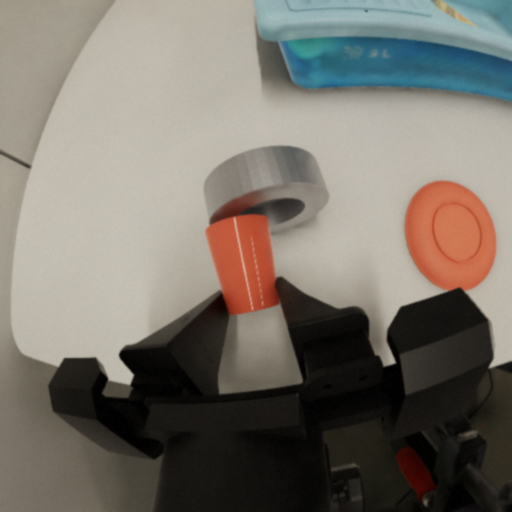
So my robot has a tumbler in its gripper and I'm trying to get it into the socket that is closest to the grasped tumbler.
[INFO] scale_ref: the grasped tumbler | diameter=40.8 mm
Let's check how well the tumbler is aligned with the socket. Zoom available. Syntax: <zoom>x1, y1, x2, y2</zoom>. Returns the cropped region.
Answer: <zoom>120, 100, 370, 350</zoom>
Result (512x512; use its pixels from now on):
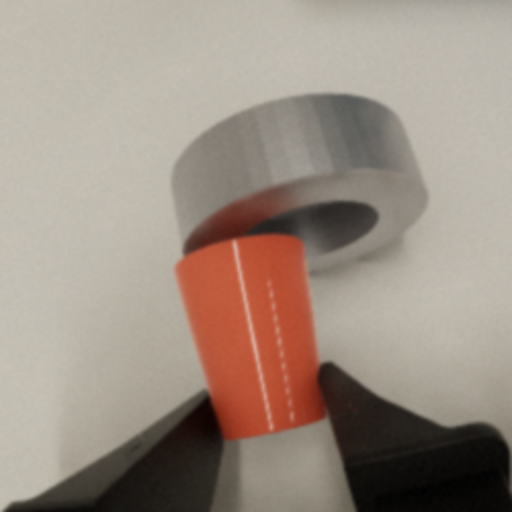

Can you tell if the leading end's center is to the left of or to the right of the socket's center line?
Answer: Left

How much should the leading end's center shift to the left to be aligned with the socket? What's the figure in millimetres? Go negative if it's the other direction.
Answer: -23

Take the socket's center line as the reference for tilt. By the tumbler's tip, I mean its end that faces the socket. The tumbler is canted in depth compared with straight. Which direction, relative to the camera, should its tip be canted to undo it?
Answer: Away from the camera

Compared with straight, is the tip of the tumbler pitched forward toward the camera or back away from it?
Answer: The tip is pitched forward toward the camera.
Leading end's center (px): (238, 258)
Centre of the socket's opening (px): (308, 235)
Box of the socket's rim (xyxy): [236, 200, 378, 263]
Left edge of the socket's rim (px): (237, 252)
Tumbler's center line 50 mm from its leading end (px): (273, 419)
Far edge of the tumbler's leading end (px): (246, 273)
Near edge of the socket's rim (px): (306, 205)
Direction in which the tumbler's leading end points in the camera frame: [-0.21, -0.96, 0.15]
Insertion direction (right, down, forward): [-0.22, -0.95, 0.22]
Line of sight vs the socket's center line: 69°
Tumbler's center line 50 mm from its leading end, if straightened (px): (274, 419)
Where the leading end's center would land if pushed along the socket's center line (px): (236, 250)
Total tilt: 4°
